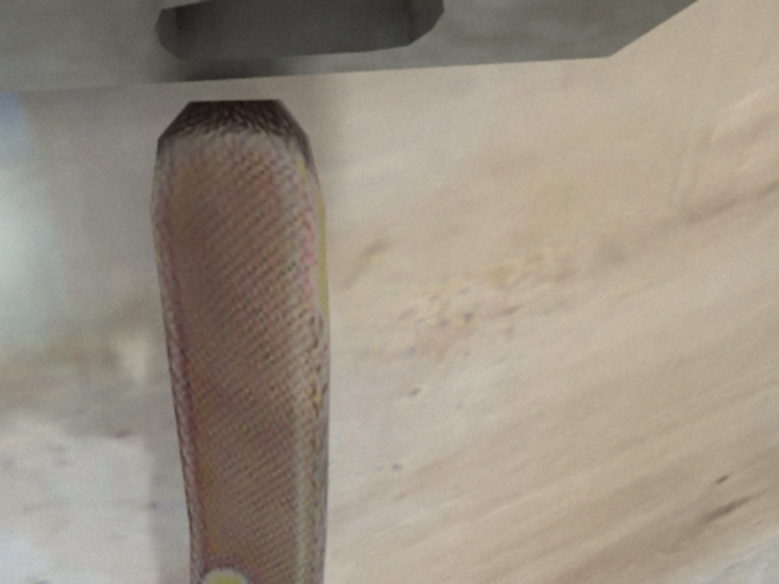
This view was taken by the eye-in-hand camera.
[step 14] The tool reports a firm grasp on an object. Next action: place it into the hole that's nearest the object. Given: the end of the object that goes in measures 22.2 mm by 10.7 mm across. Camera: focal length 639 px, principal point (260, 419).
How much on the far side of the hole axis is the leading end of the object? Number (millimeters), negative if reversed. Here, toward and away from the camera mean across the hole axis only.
14.9
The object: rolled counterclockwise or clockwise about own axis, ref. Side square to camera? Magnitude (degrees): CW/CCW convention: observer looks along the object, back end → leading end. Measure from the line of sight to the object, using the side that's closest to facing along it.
13 degrees counterclockwise
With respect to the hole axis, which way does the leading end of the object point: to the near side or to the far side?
Near side
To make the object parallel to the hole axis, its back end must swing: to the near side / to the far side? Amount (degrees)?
13 degrees to the near side
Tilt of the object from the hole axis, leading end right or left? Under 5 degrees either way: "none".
none
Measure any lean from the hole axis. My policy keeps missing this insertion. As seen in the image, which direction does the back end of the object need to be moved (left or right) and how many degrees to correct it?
Right, 2 degrees
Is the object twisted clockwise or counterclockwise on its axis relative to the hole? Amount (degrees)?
12 degrees counterclockwise
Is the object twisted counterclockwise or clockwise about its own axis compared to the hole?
Counterclockwise
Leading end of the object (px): (234, 100)
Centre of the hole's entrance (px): (297, 29)
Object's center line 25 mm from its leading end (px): (242, 310)
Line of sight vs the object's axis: 89 degrees
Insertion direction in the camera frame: [-0.05, -0.98, -0.21]
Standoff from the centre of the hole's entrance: 1.9 mm
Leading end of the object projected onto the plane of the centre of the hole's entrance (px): (233, 83)
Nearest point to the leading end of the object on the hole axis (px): (298, 51)
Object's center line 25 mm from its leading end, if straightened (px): (247, 317)
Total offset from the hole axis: 16.4 mm
